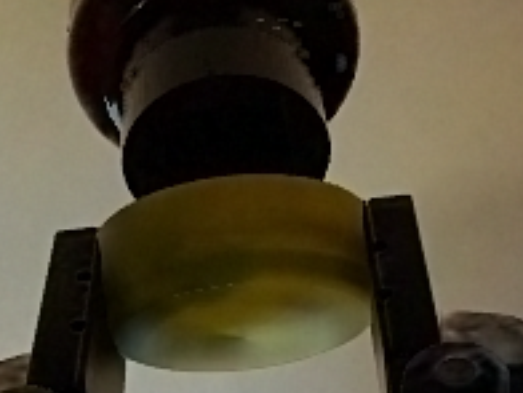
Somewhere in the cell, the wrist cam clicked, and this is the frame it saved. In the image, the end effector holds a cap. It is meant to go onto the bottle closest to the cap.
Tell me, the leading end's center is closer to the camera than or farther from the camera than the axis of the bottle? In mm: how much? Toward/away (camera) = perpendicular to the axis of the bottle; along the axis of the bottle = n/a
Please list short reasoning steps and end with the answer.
Leading end at [232, 237], bottle at [227, 160]
Gap along the axis ≈ 19.1 mm
Pushed straight on, it lands at [223, 151]
Its miss has a component of 9.0 px closer to the camera
Scale that way ≈ 4.95 px/mm
Offset = 9.0 / 4.95 = 1.8 mm
Final answer: 1.8 mm closer
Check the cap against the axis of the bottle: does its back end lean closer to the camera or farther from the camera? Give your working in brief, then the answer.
Leading end at [232, 237]
10 mm back along its center line: [239, 301]
If it were straight, that would be at [237, 286]
The difference has a component of 18.8 px farther from the camera
At about 4.91 px/mm, that's 18.8 / 4.91 = 3.8 mm
Its back end leans asin(3.8 / 10) = 22° that way, so its leading end points closer to the camera
Final answer: farther
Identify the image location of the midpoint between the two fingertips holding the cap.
[237, 265]
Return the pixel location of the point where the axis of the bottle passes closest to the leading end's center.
[236, 245]
